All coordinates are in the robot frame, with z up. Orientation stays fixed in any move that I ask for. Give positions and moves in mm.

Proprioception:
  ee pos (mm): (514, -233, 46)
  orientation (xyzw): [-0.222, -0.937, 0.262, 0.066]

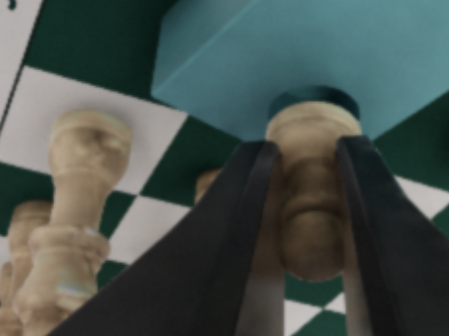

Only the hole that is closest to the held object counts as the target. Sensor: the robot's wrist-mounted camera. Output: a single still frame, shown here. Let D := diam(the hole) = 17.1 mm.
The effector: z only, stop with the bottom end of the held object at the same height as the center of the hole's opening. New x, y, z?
(514, -233, 36)
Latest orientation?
[-0.222, -0.937, 0.262, 0.066]
